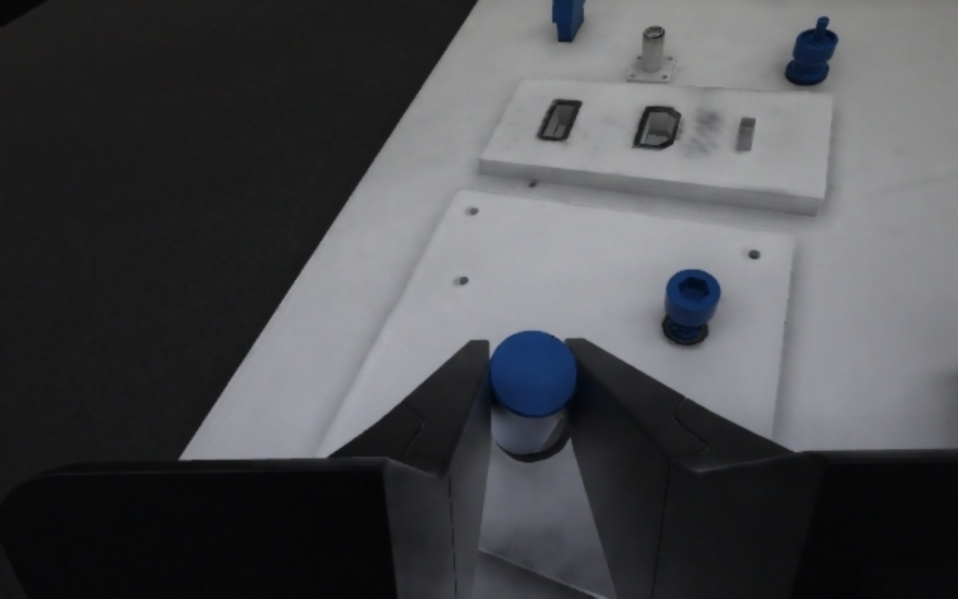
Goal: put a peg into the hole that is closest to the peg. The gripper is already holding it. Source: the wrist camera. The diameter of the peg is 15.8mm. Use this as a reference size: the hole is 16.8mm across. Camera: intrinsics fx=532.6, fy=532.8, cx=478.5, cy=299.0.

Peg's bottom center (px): x=520, y=423
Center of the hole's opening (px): x=531, y=421
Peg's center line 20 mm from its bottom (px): x=524, y=407
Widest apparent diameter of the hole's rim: 64 px
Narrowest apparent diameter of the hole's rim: 61 px
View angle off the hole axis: 22°
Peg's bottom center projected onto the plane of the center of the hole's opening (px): x=521, y=426

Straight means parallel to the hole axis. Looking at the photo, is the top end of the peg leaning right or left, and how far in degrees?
Right, 7°

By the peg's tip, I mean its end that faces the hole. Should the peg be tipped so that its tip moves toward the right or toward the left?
Its tip should move toward the right.

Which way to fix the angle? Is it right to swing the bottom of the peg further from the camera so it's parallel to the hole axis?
No

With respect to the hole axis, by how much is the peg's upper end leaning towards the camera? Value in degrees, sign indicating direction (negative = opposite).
13

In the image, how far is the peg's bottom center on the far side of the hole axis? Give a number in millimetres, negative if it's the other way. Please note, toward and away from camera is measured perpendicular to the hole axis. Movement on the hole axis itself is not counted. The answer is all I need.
-0.6
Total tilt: 15°
